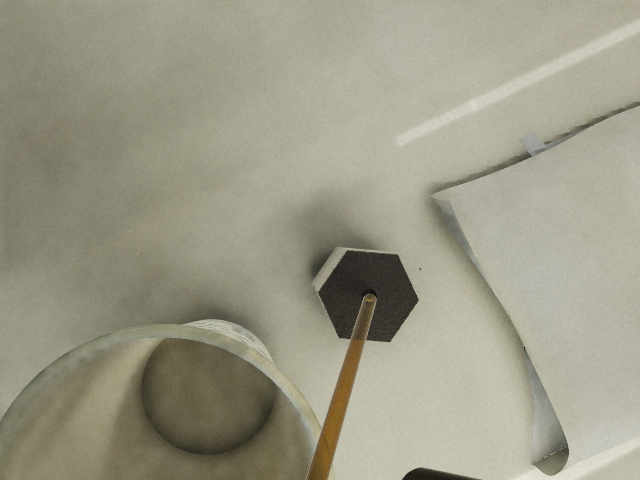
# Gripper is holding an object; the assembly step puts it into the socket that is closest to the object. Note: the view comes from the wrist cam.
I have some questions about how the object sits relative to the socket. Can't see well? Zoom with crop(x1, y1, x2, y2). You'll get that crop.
crop(320, 250, 420, 350)
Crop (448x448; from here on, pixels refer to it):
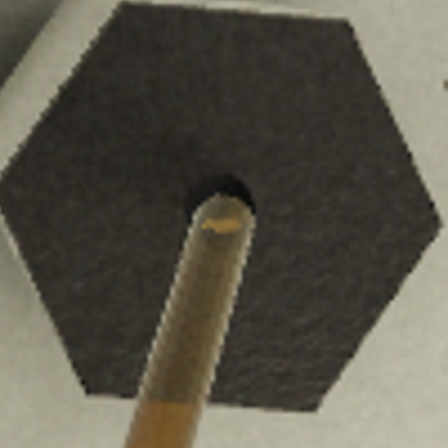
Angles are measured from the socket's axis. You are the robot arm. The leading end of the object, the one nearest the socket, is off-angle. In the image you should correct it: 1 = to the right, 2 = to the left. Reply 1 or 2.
2
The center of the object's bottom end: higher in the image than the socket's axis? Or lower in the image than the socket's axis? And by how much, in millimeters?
Lower, 0.4 mm
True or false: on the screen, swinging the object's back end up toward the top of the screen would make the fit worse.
False
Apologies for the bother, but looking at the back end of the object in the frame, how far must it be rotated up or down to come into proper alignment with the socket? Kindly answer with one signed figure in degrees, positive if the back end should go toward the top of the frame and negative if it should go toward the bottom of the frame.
+19°
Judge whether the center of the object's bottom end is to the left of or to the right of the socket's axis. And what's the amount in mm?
0.0 mm
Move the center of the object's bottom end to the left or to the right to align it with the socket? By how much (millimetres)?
0.0 mm
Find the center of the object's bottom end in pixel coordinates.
(225, 218)
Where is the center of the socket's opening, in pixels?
(219, 208)
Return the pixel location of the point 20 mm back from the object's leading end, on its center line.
(192, 331)
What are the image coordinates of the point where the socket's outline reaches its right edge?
(254, 208)
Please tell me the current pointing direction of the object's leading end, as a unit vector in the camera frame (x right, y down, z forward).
[0.20, -0.33, 0.92]
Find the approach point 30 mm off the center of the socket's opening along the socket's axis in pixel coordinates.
(277, 252)
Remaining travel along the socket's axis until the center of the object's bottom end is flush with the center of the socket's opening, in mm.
Hard to tell from nearly end-on: about 0 to 14 mm. A side view would help.
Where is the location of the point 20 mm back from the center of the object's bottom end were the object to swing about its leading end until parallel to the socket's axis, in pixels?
(263, 248)
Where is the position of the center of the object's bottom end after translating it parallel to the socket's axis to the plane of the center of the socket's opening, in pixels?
(218, 213)
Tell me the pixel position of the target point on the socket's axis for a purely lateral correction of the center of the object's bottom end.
(225, 213)
